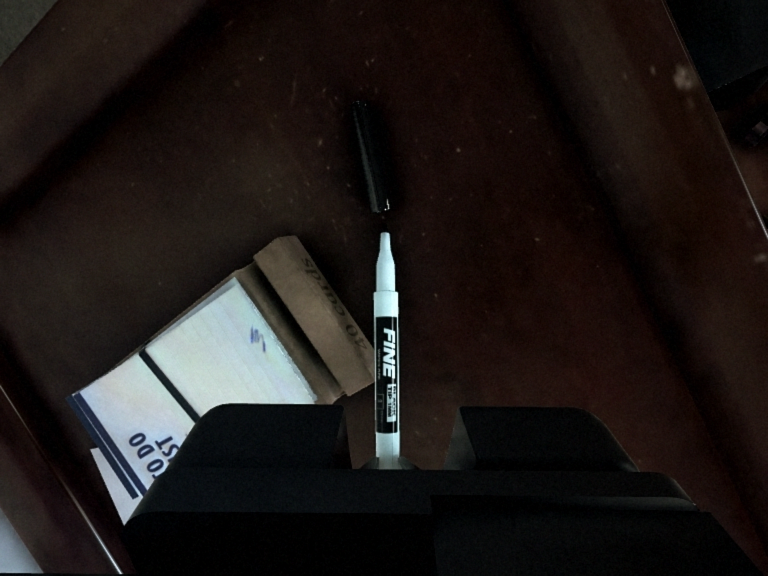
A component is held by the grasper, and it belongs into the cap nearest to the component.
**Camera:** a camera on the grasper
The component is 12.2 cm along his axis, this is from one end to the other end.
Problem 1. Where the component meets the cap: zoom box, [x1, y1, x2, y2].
[330, 180, 430, 280]
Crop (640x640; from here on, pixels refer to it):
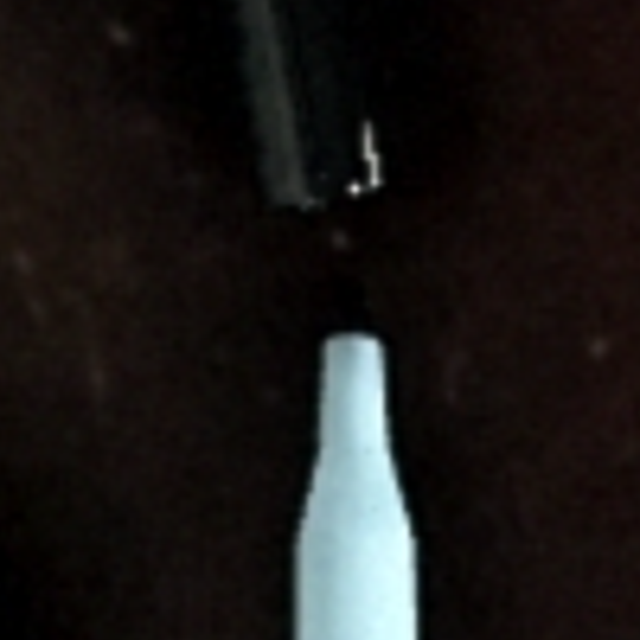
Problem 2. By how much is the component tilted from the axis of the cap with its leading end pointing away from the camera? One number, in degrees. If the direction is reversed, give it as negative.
20
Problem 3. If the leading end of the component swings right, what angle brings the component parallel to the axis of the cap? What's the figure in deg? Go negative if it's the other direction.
-10
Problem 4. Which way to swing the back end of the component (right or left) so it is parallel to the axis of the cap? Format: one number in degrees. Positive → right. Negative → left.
10
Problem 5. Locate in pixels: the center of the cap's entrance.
(334, 200)
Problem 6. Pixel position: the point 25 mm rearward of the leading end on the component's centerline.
(356, 607)
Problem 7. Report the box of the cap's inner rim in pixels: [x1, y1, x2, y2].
[272, 187, 397, 214]
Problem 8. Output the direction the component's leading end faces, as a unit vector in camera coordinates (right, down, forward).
[-0.01, -0.99, 0.17]
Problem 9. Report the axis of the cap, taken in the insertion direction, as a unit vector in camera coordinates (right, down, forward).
[-0.21, -0.96, -0.17]
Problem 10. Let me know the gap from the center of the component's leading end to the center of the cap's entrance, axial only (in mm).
5 mm
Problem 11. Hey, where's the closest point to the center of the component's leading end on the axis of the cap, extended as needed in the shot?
(350, 274)
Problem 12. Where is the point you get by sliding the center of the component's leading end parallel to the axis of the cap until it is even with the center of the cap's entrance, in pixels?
(337, 203)
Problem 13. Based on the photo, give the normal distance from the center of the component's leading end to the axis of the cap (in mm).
6 mm
